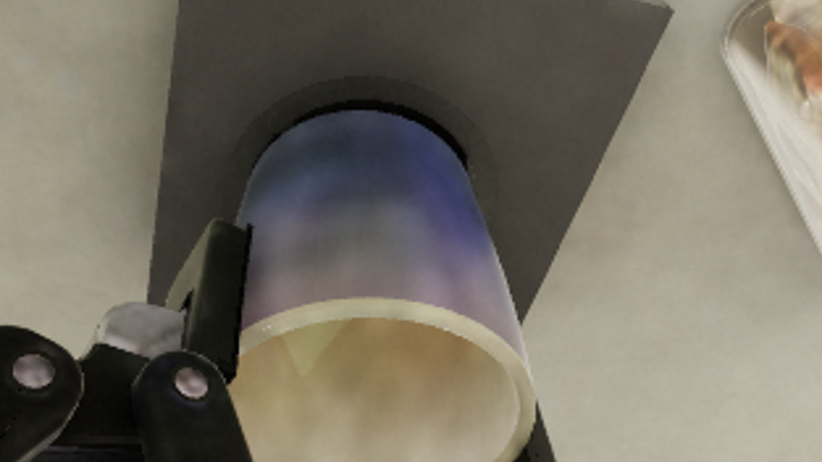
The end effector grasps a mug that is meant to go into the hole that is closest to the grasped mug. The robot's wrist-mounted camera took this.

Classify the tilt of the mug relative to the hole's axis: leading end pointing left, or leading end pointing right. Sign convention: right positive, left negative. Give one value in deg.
1.3

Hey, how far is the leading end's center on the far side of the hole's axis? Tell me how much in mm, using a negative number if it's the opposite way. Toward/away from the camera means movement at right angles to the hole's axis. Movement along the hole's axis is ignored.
-4.9

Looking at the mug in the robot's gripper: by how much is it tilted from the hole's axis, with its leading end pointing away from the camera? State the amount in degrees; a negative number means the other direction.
-3.7

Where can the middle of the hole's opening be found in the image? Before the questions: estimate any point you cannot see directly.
x=363, y=206

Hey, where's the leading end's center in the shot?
x=359, y=203

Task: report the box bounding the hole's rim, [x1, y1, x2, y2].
[246, 100, 476, 295]

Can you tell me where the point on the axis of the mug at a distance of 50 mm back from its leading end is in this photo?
x=363, y=359

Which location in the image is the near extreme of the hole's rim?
x=356, y=100

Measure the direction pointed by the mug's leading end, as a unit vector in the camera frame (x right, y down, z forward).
[-0.05, -0.63, 0.78]

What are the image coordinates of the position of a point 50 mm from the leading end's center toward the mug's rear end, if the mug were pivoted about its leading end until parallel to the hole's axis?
x=367, y=346

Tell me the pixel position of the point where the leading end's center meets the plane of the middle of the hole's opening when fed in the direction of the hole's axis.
x=358, y=190

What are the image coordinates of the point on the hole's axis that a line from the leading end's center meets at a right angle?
x=363, y=220
